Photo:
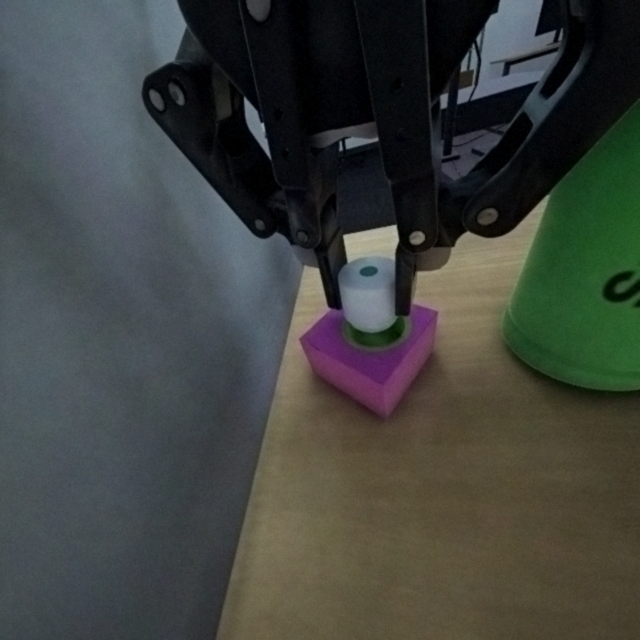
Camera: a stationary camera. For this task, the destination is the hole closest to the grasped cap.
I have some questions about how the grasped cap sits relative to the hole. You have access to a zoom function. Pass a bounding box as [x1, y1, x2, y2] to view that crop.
[330, 260, 450, 380]
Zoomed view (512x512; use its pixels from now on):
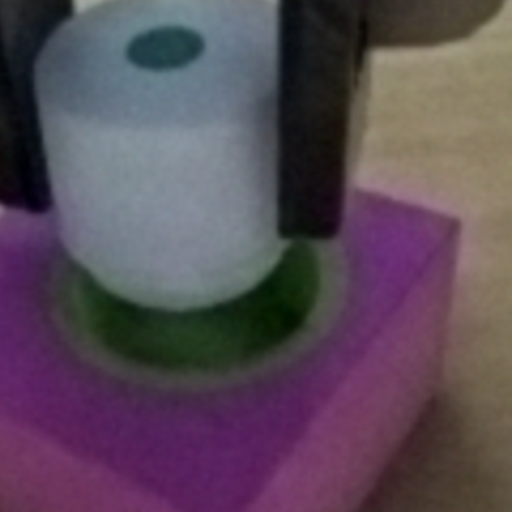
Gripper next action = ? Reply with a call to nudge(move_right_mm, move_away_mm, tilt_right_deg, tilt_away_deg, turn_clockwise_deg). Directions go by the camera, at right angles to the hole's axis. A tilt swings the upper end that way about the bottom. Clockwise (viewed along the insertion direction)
nudge(1.0, -2.1, -1, 0, 0)
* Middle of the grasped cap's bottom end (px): (180, 237)
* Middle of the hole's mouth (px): (192, 275)
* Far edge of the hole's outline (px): (183, 196)
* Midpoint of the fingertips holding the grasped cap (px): (179, 174)
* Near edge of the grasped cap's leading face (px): (188, 310)
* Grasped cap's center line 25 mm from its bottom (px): (167, 75)
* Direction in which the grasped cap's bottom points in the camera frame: [0.21, 0.72, 0.66]
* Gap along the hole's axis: 4.9 mm
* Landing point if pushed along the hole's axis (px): (183, 264)
